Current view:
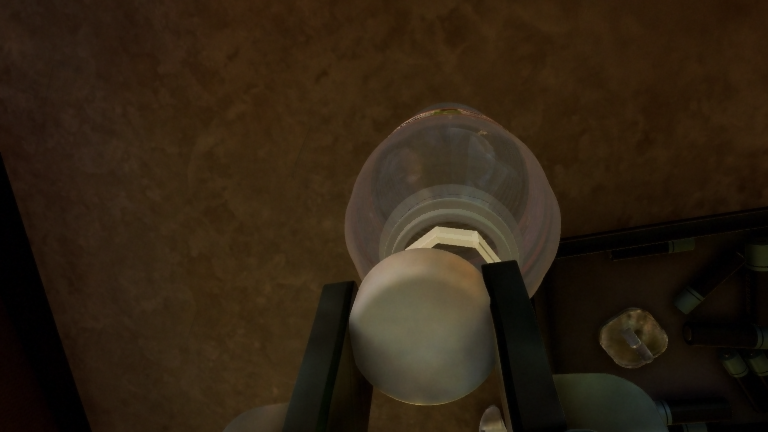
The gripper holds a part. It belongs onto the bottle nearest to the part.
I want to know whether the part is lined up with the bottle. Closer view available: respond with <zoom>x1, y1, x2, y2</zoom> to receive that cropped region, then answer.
<zoom>310, 200, 540, 430</zoom>
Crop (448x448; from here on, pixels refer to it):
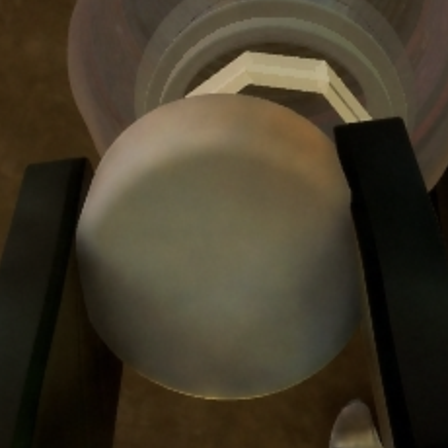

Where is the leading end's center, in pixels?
[223, 223]

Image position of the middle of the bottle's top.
[273, 169]

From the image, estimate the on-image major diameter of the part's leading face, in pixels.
278 px

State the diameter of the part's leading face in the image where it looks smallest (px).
252 px

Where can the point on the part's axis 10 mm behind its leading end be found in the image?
[220, 271]

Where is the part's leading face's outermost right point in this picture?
[364, 230]

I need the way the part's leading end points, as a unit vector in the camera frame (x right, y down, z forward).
[0.10, -0.24, 0.96]

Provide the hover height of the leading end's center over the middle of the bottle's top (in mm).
7.3 mm

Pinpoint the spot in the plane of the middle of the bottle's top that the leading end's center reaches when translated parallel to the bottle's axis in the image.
[226, 192]

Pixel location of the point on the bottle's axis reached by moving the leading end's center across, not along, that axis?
[274, 199]

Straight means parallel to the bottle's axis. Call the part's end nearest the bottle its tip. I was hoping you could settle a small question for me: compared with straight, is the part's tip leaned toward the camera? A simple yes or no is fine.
No

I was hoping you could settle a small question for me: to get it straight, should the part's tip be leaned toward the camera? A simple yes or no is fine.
Yes

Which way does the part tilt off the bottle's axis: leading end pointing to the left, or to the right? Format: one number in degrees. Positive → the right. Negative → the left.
-1

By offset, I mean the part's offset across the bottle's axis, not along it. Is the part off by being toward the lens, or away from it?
Away from the lens, 3.0 mm.

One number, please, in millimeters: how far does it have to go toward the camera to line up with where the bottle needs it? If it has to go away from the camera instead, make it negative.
+3.0 mm
